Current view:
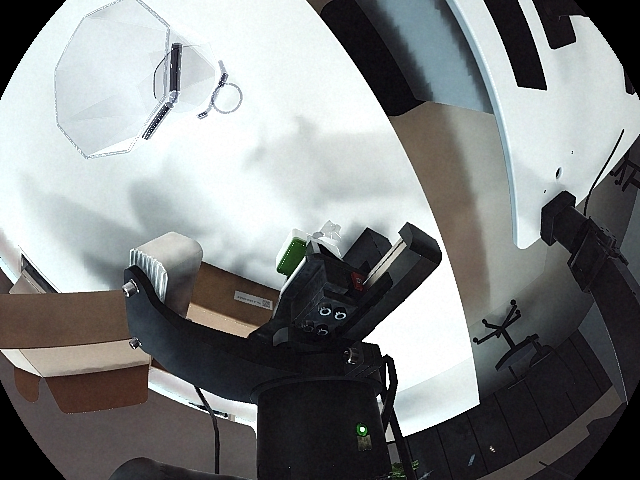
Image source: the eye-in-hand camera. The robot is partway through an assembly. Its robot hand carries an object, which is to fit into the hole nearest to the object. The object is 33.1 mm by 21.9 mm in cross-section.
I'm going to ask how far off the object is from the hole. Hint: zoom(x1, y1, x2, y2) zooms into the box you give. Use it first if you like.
zoom(250, 190, 410, 350)
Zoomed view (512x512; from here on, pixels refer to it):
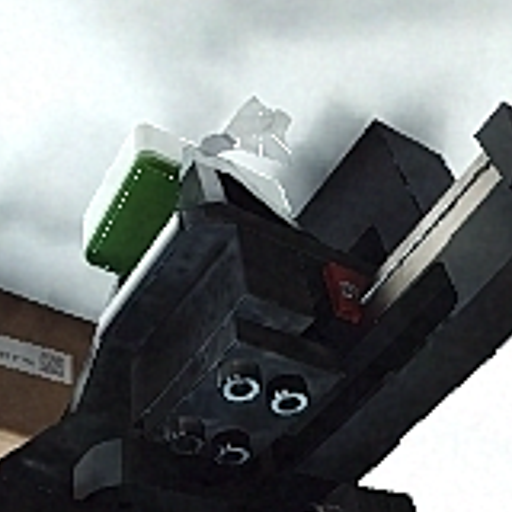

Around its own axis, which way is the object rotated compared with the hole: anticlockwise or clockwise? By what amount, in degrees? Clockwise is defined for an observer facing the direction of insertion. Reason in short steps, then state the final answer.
Across its leading end, its midline runs from (228,294) to (291,204)
Matched to the hole, that would run from (228,290) to (293,208)
So it's rolled about 6° anticlockwise
Final answer: anticlockwise, 6°

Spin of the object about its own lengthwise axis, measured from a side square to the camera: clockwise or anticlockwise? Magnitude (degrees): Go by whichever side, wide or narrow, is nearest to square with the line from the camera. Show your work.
Across its leading end, its midline runs from (228,294) to (291,204)
Square to the camera, that would run from (236,307) to (282,195)
So it's rolled about 28° clockwise
Final answer: clockwise, 28°

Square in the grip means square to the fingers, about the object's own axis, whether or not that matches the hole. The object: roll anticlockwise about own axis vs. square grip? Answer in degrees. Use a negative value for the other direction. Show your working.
Across its leading end, its midline runs from (228,294) to (291,204)
Square in the fingers, that would run from (228,290) to (293,208)
So it's rolled about 7° anticlockwise
Final answer: 7

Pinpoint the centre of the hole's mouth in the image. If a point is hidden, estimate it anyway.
(347,288)

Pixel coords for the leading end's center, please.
(259,251)

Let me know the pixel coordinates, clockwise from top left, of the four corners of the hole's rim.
(373,221), (395,275), (320,354), (305,299)

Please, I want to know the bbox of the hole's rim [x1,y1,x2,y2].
[305, 221, 395, 354]

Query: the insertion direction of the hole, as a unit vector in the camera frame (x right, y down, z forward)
[0.85, 0.39, 0.37]

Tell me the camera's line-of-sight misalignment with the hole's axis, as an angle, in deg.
56°

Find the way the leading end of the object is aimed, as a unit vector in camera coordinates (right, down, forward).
[0.85, 0.39, 0.35]

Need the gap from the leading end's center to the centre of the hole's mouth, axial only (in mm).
31.6 mm

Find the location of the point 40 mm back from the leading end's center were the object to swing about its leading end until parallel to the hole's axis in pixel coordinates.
(124,195)

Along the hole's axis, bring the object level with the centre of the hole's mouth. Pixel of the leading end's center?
(351,288)
